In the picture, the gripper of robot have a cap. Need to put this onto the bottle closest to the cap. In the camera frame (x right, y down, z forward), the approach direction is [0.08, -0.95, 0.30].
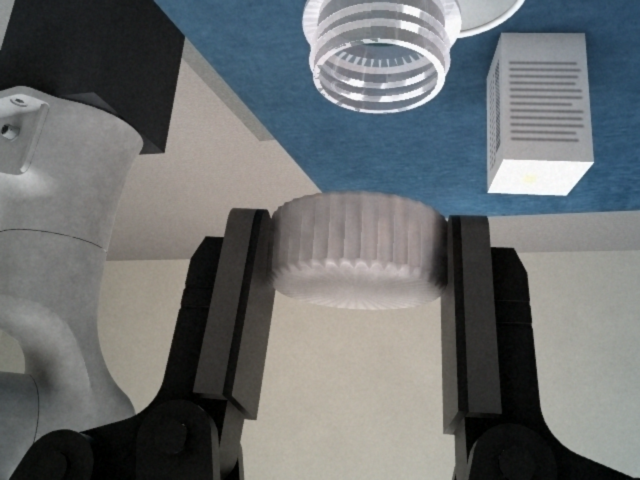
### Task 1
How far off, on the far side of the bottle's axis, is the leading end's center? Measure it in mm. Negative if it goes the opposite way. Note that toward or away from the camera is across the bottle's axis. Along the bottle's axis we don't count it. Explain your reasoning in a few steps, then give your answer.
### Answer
Leading end at (359, 226), bottle at (378, 80)
Gap along the axis ≈ 36.6 mm
Pushed straight on, it lands at (368, 74)
Its miss has a component of 6.1 px toward the camera
Scale that way ≈ 2.51 px/mm
Offset = 6.1 / 2.51 = 2.4 mm
Answer: -2.4

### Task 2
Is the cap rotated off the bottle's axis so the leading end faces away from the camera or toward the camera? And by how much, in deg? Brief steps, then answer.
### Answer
If it were straight, the cap would be seen about 71° from end-on
It's seen about 70° from end-on
Its rear end leans 71 - 70 = 1° toward the camera, so its leading end points away from the camera
Answer: away, 1°

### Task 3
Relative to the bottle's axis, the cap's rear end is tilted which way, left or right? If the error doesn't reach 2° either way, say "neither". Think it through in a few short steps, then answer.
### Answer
Leading end at (359, 226)
10 mm back along its center line: (356, 272)
If it were straight, that would be at (356, 272)
The difference has a component of 0.6 px right
At about 4.94 px/mm, that's 0.6 / 4.94 = 0.1 mm
Its rear end leans asin(0.1 / 10) = 1° that way, so its leading end points left
Answer: neither

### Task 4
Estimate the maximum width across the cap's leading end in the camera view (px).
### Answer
179 px

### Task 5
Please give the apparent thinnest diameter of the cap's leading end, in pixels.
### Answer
63 px

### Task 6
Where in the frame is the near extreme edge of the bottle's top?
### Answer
(381, 38)

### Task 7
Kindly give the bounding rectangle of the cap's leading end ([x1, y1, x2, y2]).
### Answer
[270, 189, 449, 253]

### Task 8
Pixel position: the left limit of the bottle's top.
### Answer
(312, 77)

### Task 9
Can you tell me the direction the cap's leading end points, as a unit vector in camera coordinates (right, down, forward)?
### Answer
[0.07, -0.94, 0.32]

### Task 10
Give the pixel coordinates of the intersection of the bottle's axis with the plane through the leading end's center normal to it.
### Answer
(369, 230)
